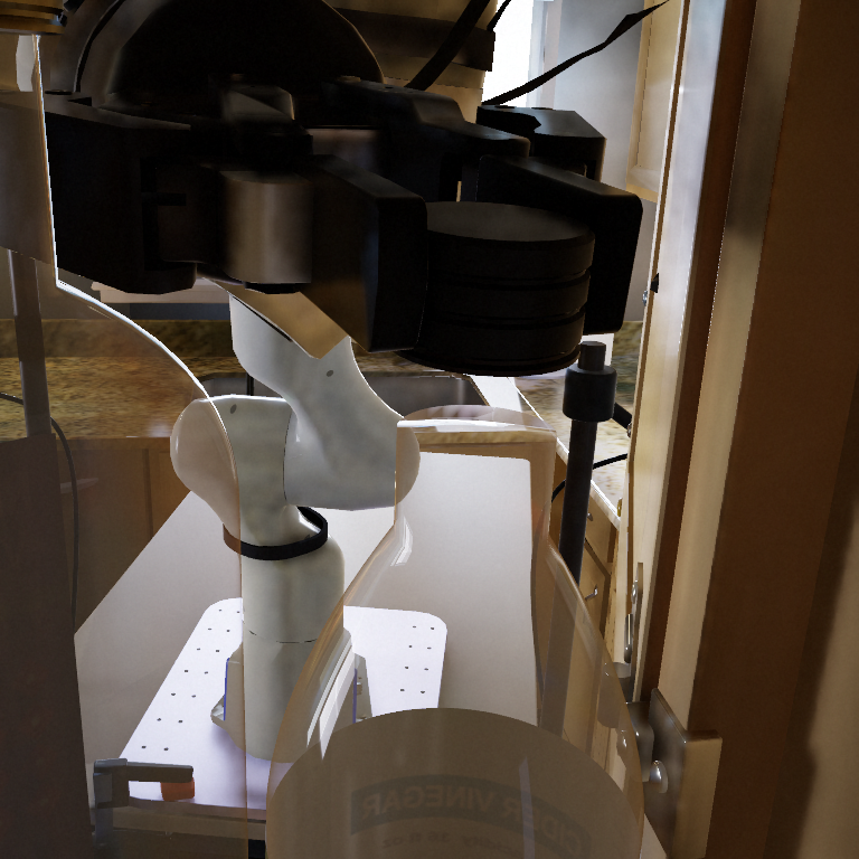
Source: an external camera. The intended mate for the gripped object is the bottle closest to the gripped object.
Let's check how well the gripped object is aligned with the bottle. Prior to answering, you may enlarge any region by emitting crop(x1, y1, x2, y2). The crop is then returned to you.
crop(240, 150, 640, 550)
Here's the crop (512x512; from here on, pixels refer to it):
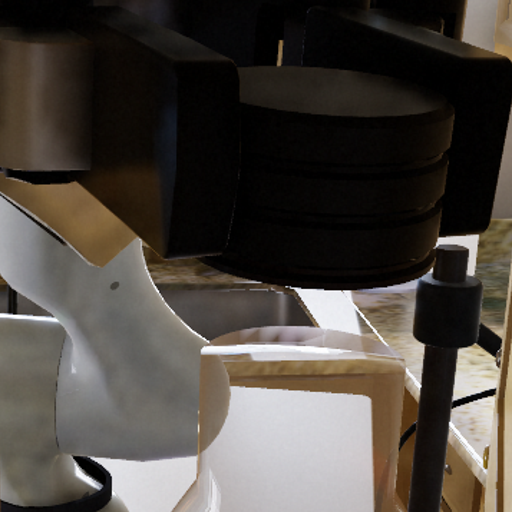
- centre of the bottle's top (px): [303, 358]
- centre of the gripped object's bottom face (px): [308, 248]
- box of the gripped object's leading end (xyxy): [182, 212, 434, 292]
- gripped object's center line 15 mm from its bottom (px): [320, 123]
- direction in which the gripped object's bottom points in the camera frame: [-0.07, 0.92, 0.39]
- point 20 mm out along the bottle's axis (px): [313, 197]
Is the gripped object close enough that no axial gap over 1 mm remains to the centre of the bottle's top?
no
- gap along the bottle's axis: 14 mm
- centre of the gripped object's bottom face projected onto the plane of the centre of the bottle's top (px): [301, 358]
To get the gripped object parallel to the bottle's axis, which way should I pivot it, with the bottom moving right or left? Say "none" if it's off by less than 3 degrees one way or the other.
none
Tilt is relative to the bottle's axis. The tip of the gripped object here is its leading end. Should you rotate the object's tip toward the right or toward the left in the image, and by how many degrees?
Toward the right, 2°
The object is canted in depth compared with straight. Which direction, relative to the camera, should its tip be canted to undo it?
Toward the camera
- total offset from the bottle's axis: 0 mm
